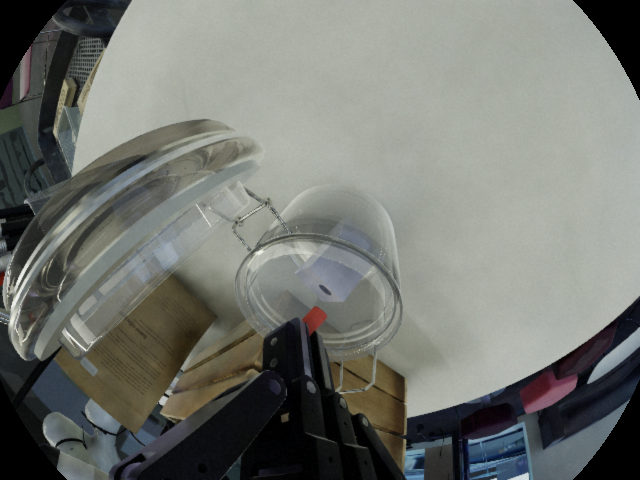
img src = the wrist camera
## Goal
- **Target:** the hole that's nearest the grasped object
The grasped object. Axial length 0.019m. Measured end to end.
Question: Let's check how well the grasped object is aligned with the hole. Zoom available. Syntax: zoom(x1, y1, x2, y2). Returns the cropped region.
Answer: zoom(290, 260, 390, 360)
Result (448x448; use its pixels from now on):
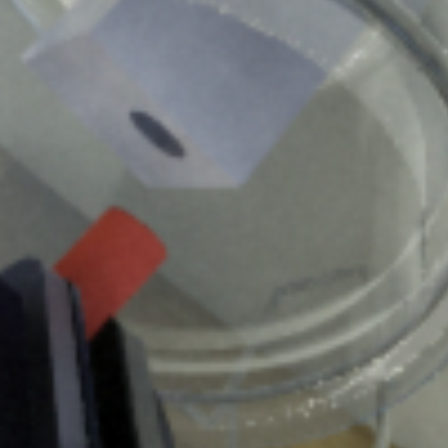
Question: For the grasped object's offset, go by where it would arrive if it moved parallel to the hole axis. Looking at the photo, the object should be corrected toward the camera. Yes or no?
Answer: No
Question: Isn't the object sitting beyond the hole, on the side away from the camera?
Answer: No
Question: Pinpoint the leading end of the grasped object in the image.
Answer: [140, 229]
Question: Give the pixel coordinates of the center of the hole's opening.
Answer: [157, 134]
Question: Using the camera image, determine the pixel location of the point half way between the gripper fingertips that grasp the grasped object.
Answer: [27, 327]
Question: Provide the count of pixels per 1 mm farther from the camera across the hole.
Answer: 2.1
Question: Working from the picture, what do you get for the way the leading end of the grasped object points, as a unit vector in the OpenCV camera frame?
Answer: [0.64, -0.65, 0.42]
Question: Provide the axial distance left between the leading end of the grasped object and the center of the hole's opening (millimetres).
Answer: 15.5 mm
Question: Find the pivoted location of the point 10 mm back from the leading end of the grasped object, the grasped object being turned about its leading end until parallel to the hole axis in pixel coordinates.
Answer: [87, 290]
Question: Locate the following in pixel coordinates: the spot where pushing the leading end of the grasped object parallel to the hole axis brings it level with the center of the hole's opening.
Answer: [217, 138]
